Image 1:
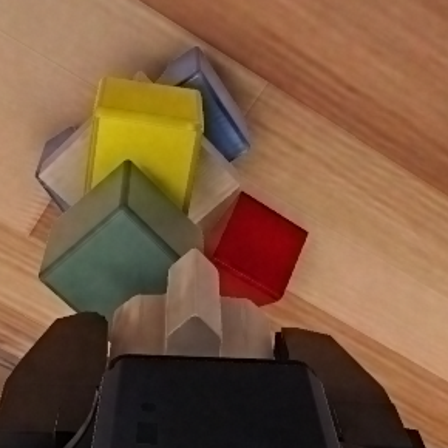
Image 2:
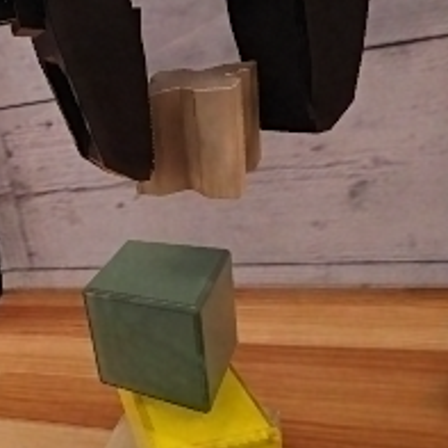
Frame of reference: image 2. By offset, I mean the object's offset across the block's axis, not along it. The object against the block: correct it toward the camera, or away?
toward the camera
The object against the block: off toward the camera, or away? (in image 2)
away
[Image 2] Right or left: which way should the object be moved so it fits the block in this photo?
left
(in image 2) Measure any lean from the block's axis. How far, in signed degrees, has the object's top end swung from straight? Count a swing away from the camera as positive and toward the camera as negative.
-2°
